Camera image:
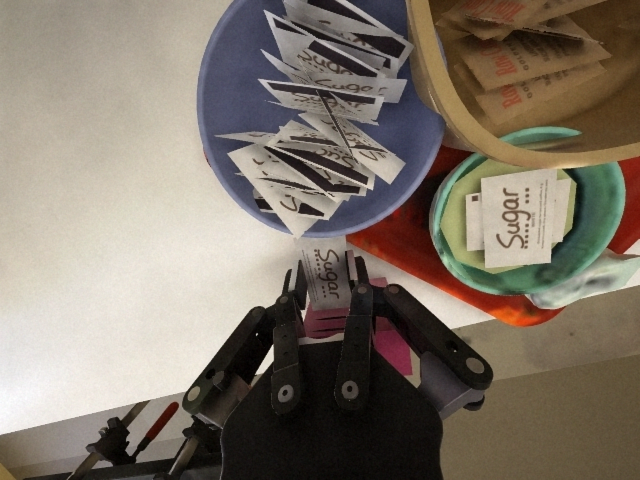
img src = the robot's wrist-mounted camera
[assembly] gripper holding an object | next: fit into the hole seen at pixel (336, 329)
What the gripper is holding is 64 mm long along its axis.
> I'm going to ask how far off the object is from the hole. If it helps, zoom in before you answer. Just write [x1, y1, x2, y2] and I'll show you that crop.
[260, 230, 400, 370]
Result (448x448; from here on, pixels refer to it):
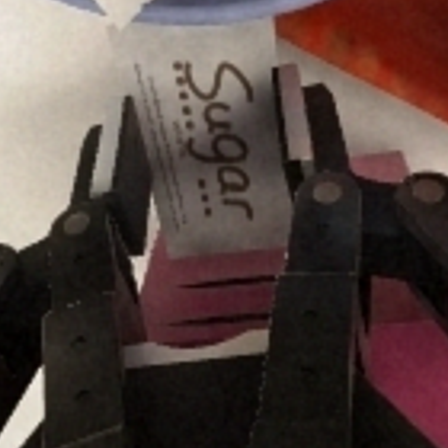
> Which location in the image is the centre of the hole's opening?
(246, 317)
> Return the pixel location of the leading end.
(231, 252)
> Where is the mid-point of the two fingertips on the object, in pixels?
(210, 101)
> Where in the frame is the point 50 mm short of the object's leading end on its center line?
(196, 64)
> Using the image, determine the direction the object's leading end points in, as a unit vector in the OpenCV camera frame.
[0.18, 0.98, 0.11]
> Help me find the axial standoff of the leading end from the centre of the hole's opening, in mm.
3.0 mm
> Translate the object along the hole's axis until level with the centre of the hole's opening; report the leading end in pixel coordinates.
(233, 262)
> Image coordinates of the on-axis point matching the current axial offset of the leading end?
(244, 306)
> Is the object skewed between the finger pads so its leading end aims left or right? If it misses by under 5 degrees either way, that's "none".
none
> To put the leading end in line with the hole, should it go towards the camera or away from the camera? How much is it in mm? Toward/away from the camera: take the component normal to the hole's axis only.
Towards, 22.8 mm
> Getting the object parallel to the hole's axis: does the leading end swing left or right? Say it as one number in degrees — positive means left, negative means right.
-1
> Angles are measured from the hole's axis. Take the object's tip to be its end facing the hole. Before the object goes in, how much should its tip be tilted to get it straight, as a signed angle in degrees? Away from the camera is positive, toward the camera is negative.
+7°
